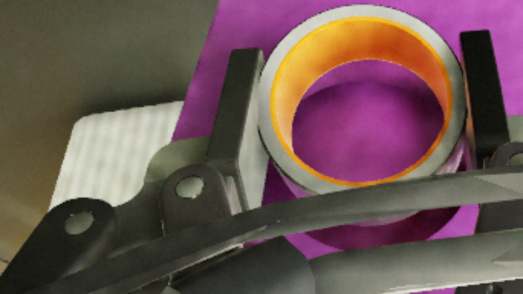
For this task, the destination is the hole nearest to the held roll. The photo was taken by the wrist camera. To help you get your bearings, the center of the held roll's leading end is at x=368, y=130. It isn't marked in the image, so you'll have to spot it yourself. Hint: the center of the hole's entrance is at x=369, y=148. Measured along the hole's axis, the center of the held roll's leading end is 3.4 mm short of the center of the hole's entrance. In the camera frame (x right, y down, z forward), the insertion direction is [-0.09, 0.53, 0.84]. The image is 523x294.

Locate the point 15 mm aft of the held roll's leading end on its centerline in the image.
x=366, y=109
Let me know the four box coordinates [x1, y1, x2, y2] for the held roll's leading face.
[272, 43, 464, 226]
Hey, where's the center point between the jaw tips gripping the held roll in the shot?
x=363, y=63
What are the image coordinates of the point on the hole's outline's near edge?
x=354, y=254
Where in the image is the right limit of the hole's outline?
x=475, y=163
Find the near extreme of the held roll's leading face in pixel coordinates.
x=355, y=227
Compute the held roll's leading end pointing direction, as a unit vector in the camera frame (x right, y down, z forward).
[0.00, 0.44, 0.90]
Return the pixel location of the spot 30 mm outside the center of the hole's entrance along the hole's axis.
x=378, y=92
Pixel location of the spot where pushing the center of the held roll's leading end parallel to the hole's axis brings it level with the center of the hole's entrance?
x=367, y=136
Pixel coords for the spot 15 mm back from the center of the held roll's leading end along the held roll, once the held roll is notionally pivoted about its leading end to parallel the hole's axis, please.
x=372, y=103
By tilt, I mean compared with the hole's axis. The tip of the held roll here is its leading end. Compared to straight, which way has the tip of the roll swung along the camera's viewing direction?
Away from the camera
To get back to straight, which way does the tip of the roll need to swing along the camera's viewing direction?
Toward the camera
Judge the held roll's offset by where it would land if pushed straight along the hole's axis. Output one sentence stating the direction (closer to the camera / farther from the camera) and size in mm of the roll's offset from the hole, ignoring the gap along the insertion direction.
The roll is 3.1 mm farther from the camera.
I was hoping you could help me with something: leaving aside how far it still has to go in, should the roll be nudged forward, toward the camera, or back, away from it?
forward
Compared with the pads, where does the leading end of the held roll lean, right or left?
Left
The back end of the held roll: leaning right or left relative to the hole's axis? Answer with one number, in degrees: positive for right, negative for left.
-4.6
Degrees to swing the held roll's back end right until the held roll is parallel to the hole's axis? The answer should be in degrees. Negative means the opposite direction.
4.6
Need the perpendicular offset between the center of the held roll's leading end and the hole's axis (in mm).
3.2
